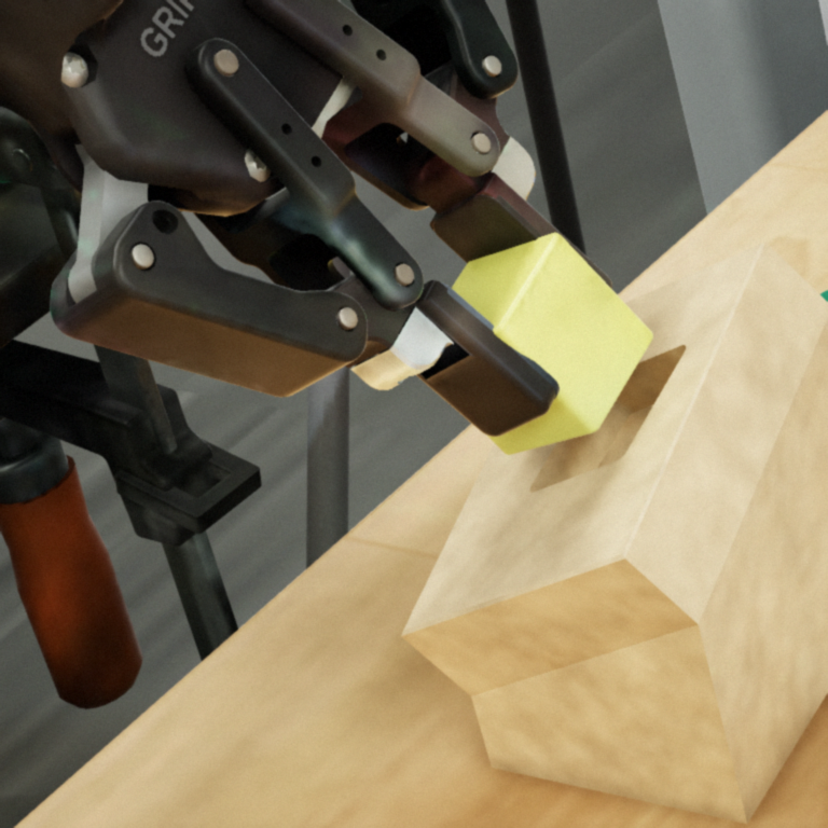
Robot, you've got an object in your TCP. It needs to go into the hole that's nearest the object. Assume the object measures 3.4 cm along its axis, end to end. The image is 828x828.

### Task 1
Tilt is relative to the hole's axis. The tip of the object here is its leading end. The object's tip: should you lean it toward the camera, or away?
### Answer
toward

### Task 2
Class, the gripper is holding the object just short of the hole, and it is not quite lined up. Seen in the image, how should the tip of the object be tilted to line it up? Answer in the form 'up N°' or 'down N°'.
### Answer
up 3°

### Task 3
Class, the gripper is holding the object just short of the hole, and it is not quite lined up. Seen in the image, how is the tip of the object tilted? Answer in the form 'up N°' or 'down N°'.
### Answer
down 3°

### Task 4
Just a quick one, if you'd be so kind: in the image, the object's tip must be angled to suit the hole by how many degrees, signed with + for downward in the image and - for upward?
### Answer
-3°
